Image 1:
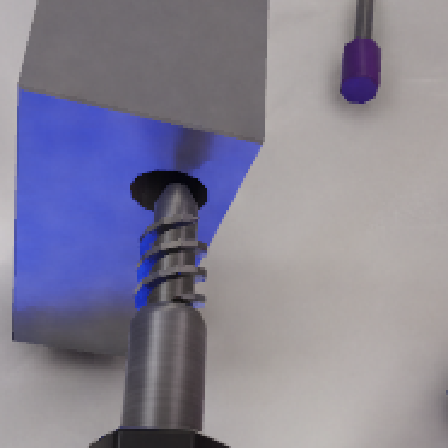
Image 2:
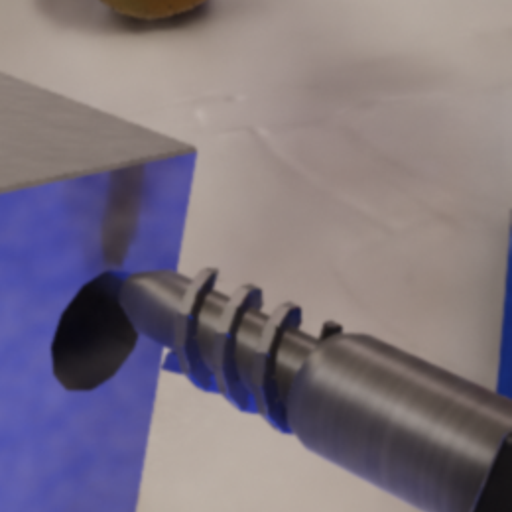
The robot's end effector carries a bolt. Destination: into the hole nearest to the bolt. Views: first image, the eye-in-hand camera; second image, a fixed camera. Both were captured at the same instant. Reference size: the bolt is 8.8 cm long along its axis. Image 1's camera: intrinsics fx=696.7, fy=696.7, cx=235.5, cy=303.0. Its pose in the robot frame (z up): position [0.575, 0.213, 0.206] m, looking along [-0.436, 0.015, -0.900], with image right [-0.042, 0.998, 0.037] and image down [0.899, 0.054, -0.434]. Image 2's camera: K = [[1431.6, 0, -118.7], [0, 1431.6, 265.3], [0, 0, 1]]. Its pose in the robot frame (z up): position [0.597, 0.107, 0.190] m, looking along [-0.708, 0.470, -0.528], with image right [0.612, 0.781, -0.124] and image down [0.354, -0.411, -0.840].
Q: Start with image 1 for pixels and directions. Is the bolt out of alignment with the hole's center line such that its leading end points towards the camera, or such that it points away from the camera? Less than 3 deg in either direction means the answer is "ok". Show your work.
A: Leading end at (177, 188)
30 mm back along its center line: (167, 339)
If it were straight, that would be at (163, 338)
The difference has a component of 1.3 px away from the camera
At about 2.31 px/mm, that's 1.3 / 2.31 = 0.6 mm
Its tail end leans asin(0.6 / 30) = 1° that way, so its leading end points towards the camera
Answer: ok
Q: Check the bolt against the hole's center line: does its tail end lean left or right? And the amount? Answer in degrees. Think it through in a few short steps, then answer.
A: Leading end at (177, 188)
30 mm back along its center line: (167, 339)
If it were straight, that would be at (163, 338)
The difference has a component of 4.6 px right
At about 6.03 px/mm, that's 4.6 / 6.03 = 0.8 mm
Its tail end leans asin(0.8 / 30) = 2° that way, so its leading end points left
Answer: Right, 2 deg
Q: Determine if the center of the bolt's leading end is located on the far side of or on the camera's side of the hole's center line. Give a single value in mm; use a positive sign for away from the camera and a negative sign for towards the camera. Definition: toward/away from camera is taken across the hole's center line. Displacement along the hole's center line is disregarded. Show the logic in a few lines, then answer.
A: Image 1: leading end at (177, 188), hole at (169, 193)
Image 2: leading end at (130, 289), hole at (99, 331)
Let g be the gap along the axis, d the offset away from image 1's camera, and s the offset to the right in image 1
s ≈ 1.5 mm
In image 1 it looks -1.0 mm out along the axis: 0.83 g + 0.56 d = -1.0
In image 2 it looks -5.9 mm across the axis (down is positive): 0.77 d - 0.64 s = -5.9
Solving: g = 3.1 mm, d = -6.4 mm
Answer: -6.4
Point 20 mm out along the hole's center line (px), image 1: (160, 284)
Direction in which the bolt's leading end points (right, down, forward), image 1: [0.02, -0.91, 0.42]
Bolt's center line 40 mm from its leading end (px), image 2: (450, 448)
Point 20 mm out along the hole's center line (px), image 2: (234, 404)
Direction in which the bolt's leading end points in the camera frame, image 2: [-0.63, -0.36, 0.69]
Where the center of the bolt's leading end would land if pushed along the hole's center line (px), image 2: (109, 279)
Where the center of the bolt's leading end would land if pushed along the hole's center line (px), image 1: (178, 175)
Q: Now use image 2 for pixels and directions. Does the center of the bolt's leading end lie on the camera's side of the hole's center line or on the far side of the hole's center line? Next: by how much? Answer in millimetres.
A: Camera's side, 2.9 mm
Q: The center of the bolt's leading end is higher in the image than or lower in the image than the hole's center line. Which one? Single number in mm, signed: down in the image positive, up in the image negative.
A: -5.9
